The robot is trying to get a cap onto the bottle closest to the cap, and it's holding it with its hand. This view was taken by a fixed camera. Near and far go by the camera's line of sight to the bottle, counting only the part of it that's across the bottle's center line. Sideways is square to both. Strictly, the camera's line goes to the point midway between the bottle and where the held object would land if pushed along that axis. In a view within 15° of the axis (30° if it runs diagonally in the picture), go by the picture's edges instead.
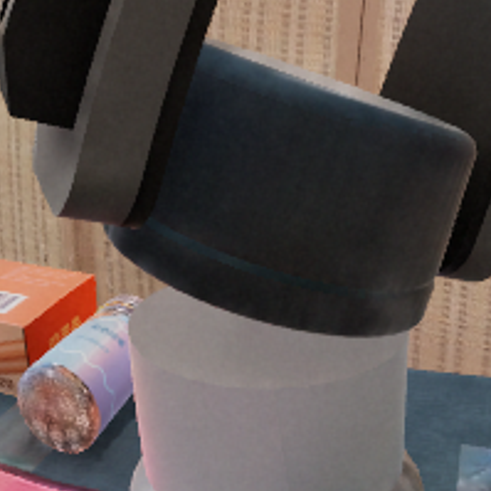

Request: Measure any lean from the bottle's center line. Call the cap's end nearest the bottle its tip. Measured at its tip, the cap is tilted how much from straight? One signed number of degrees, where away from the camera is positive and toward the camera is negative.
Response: -3°

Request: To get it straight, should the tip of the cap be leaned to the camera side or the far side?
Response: Lean it 3° to the far side.

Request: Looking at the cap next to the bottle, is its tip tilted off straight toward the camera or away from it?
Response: Its tip is tilted off toward the camera.

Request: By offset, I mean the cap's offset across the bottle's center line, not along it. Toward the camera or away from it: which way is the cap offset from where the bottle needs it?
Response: Away

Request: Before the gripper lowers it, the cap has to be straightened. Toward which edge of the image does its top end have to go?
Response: Left

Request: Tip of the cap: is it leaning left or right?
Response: Left.
